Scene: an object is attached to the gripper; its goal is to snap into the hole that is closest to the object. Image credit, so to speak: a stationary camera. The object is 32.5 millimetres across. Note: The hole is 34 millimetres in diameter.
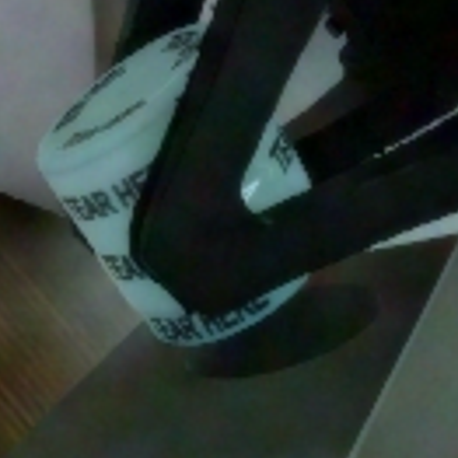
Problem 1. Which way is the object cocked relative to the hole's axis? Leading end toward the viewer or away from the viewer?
Away
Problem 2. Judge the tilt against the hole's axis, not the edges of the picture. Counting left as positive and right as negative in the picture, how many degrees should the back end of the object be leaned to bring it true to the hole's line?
-12°
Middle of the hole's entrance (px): [280, 328]
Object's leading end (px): [238, 278]
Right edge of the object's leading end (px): [328, 225]
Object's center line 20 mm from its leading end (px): [172, 170]
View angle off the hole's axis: 70 deg
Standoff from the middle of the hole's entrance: 11 mm
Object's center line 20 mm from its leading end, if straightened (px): [197, 150]
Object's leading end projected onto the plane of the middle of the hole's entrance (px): [257, 339]
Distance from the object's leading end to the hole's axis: 4 mm
